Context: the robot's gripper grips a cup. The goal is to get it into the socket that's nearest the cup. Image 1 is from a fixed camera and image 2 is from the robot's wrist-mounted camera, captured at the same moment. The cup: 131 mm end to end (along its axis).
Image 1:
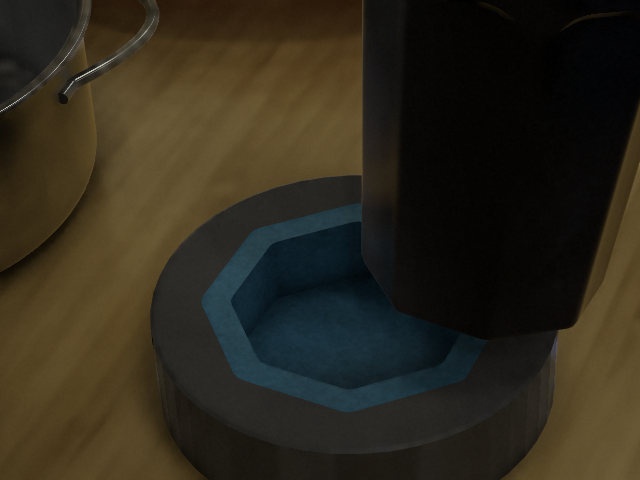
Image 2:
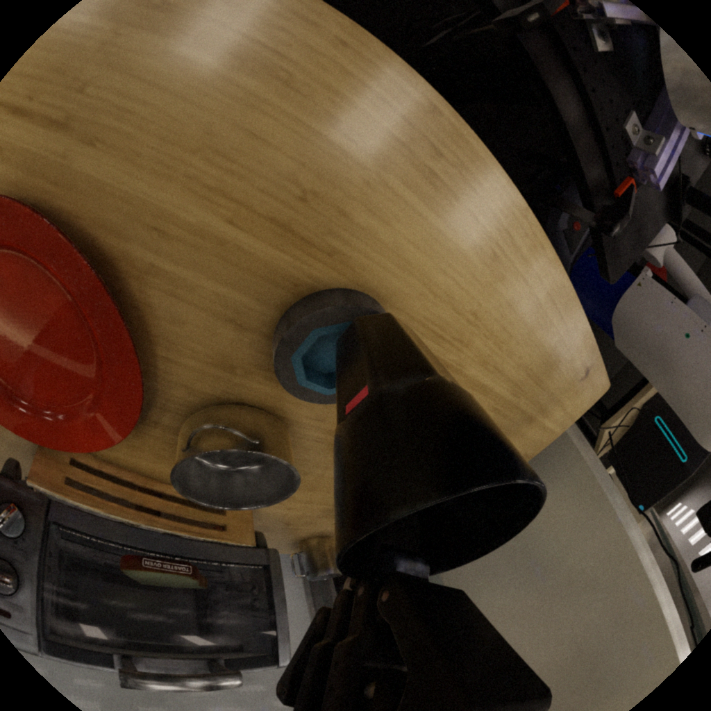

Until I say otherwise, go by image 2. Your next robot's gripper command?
Swing the cup's back end 3° to the right and 10° further from the camera, pivoting on its leading end. Move the cup 26.2 mm to the left and 17.4 mm further from the camera. Then guide it straight in.
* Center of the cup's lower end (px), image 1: (482, 272)
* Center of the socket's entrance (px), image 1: (353, 301)
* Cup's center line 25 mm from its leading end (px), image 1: (497, 175)
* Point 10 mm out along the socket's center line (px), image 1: (352, 269)
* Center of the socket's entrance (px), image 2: (339, 361)
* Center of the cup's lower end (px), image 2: (375, 348)
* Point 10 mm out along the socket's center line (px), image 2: (342, 370)
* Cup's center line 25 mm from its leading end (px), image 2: (384, 370)
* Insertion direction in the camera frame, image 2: [-0.25, -0.64, 0.73]
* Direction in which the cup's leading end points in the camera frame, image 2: [-0.15, -0.53, 0.84]
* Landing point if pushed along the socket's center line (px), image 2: (366, 330)
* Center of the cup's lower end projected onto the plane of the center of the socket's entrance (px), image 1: (480, 337)
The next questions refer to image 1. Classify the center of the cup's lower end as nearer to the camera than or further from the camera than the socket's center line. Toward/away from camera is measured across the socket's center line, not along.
Nearer
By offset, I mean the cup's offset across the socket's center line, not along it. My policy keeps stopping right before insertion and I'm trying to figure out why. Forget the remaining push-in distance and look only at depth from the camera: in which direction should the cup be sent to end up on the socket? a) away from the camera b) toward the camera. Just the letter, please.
a
